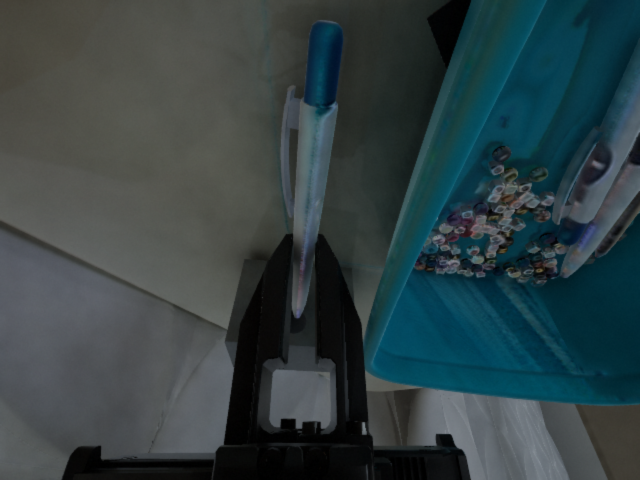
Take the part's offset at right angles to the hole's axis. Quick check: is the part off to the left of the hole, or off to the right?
It's off to the right.
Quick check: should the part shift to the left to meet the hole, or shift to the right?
It should shift to the left.
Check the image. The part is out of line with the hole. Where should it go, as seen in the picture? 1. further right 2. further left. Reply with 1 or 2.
2
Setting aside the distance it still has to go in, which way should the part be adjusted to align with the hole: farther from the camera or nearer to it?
Nearer
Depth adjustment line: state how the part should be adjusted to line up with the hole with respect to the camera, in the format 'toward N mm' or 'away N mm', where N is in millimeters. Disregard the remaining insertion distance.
toward 2.7 mm
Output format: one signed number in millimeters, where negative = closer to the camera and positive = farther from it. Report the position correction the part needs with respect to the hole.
-2.7
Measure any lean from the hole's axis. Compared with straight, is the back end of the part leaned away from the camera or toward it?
Away from the camera
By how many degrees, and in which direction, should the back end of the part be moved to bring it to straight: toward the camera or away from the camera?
3°, toward the camera
